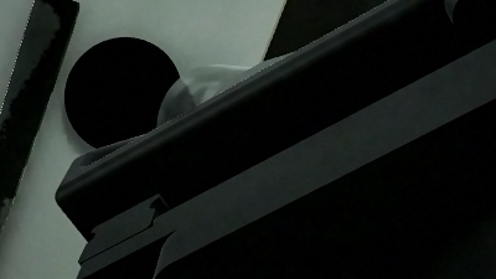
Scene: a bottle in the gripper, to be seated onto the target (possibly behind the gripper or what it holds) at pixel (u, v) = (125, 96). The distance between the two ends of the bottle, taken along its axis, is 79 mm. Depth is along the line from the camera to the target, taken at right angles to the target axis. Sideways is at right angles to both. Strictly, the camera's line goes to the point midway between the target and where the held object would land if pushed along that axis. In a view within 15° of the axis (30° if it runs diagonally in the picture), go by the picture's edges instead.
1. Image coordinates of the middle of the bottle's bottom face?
(214, 125)
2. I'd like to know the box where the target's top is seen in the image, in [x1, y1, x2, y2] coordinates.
[64, 37, 182, 153]
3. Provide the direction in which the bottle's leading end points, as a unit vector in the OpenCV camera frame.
[-0.48, -0.03, 0.88]
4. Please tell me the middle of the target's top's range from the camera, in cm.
22.8 cm
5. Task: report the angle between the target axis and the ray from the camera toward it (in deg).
14 degrees
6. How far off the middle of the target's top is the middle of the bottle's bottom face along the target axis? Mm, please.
Hard to tell when looking along the axis: about 4 to 28 mm. A look from the side would settle it.
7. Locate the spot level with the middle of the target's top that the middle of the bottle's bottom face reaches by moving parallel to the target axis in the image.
(192, 113)
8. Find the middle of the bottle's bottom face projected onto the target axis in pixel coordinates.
(143, 106)
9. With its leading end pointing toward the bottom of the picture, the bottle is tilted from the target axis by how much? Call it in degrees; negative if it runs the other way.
5
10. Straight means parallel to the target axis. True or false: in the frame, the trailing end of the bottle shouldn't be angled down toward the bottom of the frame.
False
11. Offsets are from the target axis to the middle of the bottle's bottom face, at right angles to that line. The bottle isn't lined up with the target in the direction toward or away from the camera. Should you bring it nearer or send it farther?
Nearer
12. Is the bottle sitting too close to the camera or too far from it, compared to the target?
Too far
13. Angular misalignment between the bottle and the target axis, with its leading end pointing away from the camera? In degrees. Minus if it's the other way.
-2
